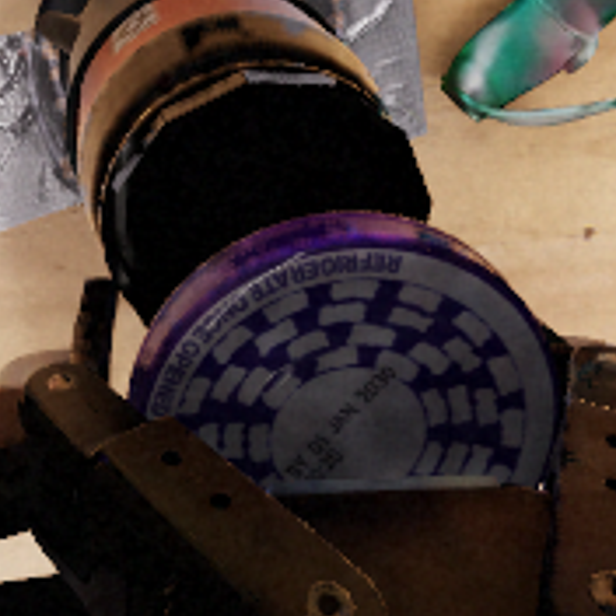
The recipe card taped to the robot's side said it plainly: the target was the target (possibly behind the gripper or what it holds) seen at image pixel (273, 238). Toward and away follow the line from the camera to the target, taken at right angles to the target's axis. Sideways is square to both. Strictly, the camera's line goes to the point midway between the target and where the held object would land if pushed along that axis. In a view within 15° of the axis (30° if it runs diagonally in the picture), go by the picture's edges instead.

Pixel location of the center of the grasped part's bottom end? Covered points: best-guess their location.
[334, 405]
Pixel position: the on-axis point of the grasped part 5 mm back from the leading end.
[342, 424]
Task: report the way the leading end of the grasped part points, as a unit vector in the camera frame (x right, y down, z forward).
[-0.06, -0.27, 0.96]
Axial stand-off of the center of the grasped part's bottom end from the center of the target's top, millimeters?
24 mm
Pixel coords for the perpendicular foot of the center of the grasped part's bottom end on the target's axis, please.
[308, 312]
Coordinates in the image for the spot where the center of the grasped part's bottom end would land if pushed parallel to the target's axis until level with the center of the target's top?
[296, 321]
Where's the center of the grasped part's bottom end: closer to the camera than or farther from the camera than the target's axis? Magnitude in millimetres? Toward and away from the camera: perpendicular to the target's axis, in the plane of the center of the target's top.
Farther, 19 mm
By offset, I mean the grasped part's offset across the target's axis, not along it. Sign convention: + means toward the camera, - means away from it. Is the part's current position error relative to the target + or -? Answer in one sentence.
The error is -.
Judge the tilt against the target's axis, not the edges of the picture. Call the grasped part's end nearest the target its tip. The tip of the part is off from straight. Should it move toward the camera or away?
toward
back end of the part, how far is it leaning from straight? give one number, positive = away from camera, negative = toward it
-6.3°
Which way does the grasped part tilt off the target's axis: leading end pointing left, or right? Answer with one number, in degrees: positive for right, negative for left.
0.0
